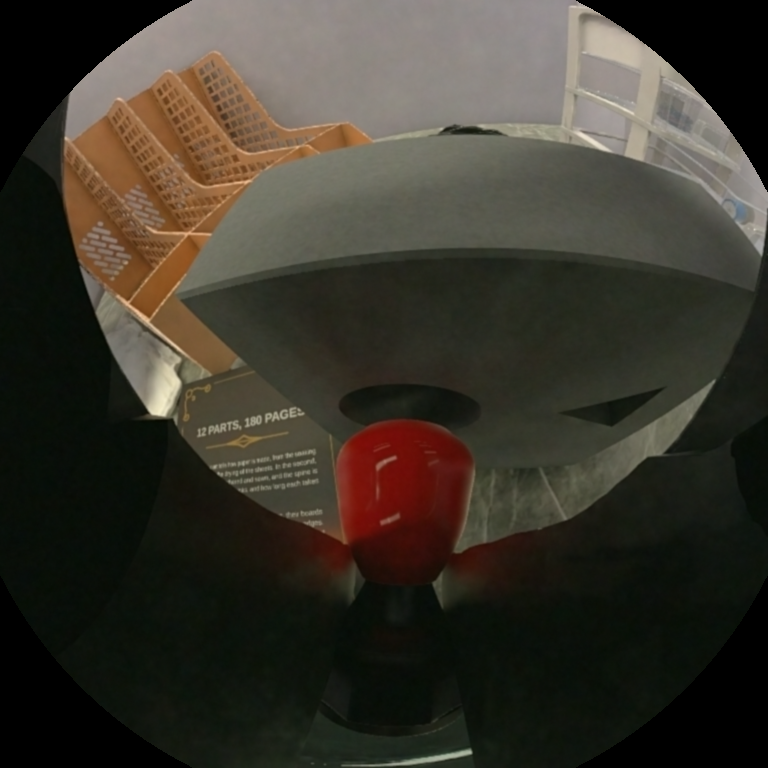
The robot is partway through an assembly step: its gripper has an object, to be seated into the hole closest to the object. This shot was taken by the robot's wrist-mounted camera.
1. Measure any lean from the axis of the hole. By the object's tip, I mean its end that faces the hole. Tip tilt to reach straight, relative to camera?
5° toward the camera.

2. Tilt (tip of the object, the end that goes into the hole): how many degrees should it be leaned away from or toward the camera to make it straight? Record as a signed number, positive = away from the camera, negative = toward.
-5°

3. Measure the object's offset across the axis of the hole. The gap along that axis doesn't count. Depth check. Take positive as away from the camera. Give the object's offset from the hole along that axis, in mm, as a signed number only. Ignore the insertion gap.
+2.9

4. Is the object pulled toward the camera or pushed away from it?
pushed
